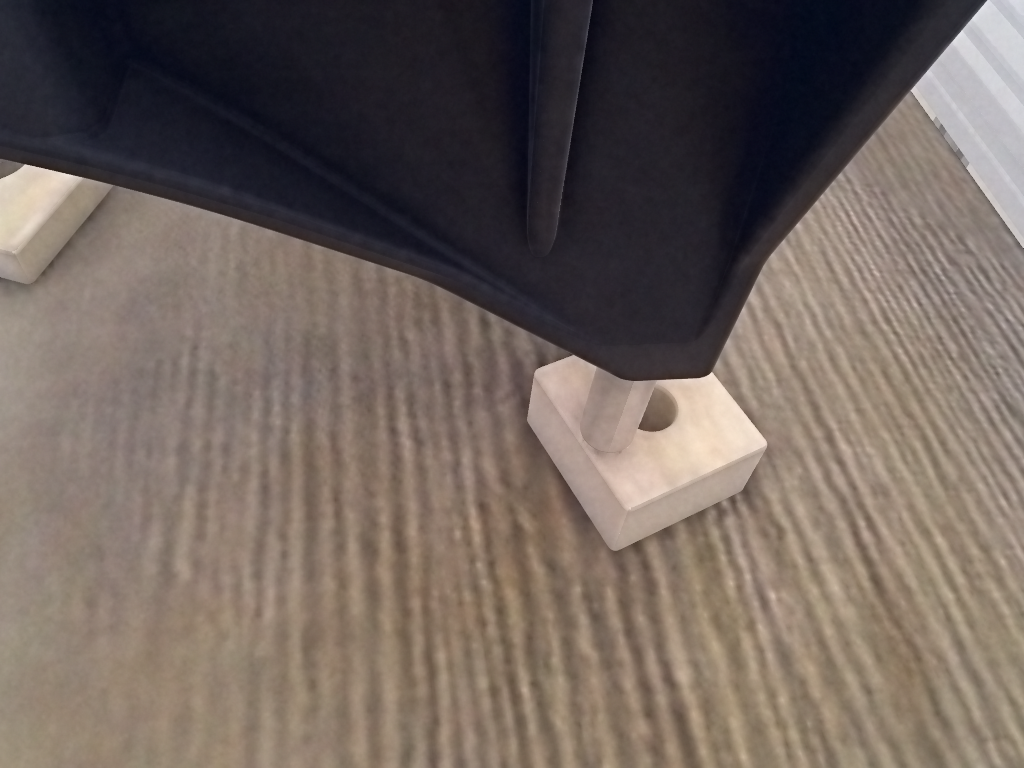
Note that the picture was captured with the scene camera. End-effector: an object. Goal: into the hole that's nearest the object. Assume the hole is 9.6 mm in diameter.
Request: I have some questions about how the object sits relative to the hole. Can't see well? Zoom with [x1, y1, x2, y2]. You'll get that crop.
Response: [490, 340, 710, 560]
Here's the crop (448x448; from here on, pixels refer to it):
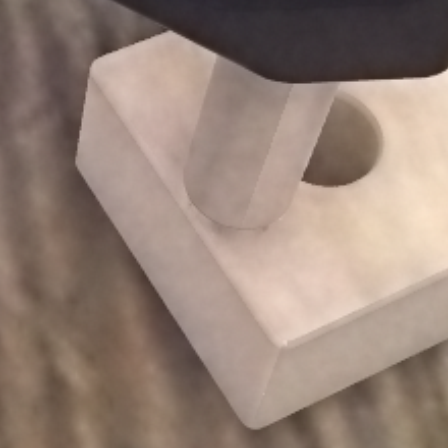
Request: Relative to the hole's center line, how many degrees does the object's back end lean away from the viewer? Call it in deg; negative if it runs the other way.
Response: -1.4
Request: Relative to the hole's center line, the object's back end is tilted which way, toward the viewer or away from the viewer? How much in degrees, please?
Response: 1.4° toward
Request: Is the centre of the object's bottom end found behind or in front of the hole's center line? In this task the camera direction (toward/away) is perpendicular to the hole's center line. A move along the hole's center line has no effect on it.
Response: in front
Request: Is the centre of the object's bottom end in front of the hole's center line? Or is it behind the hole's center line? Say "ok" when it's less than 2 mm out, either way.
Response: in front
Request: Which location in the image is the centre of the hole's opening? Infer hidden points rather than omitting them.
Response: [323, 133]
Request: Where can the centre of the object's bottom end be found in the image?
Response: [237, 184]
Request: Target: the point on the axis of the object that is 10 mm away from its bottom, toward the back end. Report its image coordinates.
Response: [262, 112]
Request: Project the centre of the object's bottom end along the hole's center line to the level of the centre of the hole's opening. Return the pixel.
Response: [231, 206]
